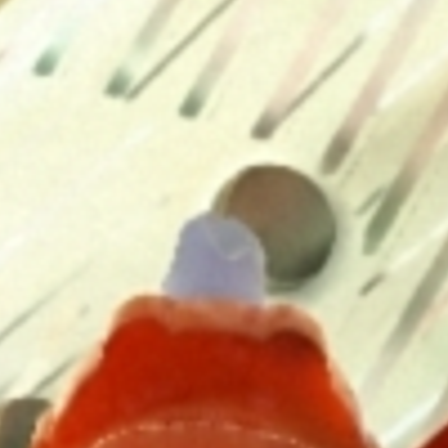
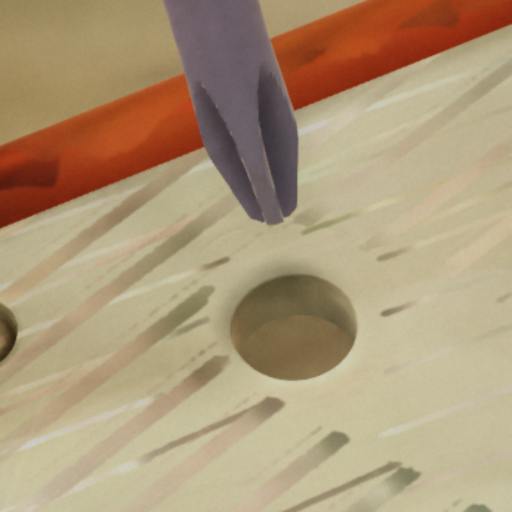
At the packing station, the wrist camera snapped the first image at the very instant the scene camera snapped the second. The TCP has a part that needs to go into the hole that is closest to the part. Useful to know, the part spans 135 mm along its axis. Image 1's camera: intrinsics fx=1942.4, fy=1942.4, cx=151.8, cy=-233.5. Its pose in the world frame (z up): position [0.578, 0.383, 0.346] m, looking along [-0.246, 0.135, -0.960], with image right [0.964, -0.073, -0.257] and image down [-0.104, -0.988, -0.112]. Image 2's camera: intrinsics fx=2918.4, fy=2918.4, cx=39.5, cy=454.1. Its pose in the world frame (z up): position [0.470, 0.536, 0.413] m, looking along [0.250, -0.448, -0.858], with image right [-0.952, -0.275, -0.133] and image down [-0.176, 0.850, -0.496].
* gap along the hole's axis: 27.2 mm
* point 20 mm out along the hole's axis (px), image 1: (232, 249)
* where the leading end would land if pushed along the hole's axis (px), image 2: (289, 345)
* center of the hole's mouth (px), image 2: (294, 326)
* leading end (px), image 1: (214, 232)

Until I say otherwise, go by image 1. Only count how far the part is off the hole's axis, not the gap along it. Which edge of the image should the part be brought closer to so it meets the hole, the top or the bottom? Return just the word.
bottom

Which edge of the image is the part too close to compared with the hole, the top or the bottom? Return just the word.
top
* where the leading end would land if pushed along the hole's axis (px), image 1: (267, 204)

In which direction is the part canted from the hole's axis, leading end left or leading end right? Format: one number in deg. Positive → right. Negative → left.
-12.5

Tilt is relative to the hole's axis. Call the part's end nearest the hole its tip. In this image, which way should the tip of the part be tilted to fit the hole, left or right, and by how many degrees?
Right, 12.5 degrees
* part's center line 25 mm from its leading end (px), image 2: (222, 39)
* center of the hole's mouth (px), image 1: (270, 227)
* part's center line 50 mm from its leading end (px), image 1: (210, 420)
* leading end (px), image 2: (274, 214)

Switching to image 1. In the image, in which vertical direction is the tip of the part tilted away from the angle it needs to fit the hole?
Up
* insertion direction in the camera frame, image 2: [0.13, 0.50, 0.86]

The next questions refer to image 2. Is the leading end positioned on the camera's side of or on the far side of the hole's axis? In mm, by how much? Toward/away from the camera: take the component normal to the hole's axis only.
camera's side, 2.5 mm

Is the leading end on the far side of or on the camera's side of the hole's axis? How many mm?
camera's side, 2.5 mm

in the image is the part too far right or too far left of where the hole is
too far left

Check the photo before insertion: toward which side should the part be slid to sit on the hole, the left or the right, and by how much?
The right, 0.8 mm

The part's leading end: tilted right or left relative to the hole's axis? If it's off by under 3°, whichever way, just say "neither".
right

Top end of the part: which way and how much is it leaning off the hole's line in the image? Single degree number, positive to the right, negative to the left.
-7.7°
